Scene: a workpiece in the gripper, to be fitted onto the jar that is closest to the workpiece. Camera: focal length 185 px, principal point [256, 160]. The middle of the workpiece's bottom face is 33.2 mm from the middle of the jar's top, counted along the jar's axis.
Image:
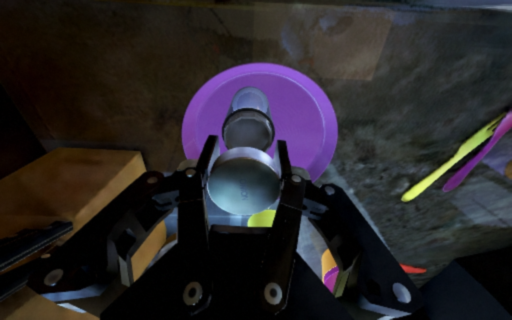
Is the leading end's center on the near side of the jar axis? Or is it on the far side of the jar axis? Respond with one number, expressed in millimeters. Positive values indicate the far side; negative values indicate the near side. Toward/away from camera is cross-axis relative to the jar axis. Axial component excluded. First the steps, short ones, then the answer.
Leading end at [244, 177], jar at [248, 139]
Gap along the axis ≈ 33.2 mm
Pushed straight on, it lands at [246, 151]
Its miss has a component of 11.3 px to the far side
Scale that way ≈ 1.13 px/mm
Offset = 11.3 / 1.13 = 10.0 mm
=> +10.0
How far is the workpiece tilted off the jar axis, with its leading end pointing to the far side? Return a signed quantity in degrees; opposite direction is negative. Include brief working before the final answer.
If it were straight, the workpiece would be seen about 38° from end-on
It's seen about 35° from end-on
Its tail end leans 38 - 35 = 3° to the near side, so its leading end points to the far side
=> +3
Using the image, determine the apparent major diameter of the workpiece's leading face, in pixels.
68
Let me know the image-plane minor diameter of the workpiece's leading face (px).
55
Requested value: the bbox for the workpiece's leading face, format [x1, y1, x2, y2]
[211, 146, 278, 202]
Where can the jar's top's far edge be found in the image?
[246, 160]
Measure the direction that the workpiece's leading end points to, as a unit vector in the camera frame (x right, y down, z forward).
[-0.01, -0.50, 0.87]
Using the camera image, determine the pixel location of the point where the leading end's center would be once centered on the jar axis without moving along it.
[246, 164]
